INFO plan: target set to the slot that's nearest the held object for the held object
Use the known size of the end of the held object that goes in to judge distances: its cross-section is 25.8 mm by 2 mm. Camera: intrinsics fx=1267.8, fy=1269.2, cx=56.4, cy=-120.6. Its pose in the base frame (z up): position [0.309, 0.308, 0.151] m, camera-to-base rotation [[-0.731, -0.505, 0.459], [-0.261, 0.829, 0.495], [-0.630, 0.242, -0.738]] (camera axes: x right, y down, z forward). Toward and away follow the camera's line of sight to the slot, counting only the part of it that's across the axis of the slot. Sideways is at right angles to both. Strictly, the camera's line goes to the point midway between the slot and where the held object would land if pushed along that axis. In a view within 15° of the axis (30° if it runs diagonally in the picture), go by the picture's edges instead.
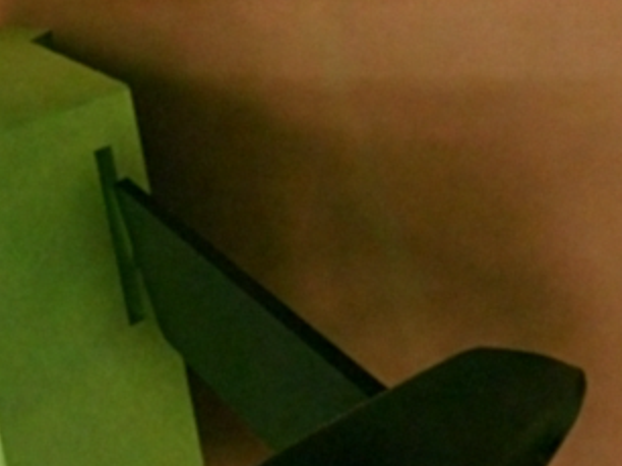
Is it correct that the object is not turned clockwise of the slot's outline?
Yes
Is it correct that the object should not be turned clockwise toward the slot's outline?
No
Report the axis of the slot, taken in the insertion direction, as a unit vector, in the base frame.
[0.75, 0.51, -0.43]
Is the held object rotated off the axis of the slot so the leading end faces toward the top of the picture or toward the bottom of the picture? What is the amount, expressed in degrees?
up, 4 deg
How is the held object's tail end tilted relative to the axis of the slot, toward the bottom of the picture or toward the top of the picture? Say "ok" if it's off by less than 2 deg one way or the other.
down
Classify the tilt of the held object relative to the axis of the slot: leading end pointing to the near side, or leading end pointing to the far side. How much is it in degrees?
0 deg
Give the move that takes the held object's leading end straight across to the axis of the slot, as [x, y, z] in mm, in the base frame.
[2.2, -1.9, 1.6]
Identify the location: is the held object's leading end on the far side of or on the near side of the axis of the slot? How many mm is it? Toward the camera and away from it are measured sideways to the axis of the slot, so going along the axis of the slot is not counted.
far side, 3.3 mm
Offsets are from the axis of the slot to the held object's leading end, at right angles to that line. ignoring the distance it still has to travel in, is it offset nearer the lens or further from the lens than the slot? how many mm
further from the lens, 3.3 mm
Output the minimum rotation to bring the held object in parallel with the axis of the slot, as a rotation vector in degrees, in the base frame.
[3, -2, 2]
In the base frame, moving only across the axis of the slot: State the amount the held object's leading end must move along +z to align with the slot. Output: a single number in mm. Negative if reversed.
1.6
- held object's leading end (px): (142, 255)
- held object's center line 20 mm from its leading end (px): (209, 318)
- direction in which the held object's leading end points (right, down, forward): [-0.36, -0.11, 0.93]
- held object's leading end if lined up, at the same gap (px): (127, 241)
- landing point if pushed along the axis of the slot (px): (134, 250)
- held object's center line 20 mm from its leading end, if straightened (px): (217, 308)
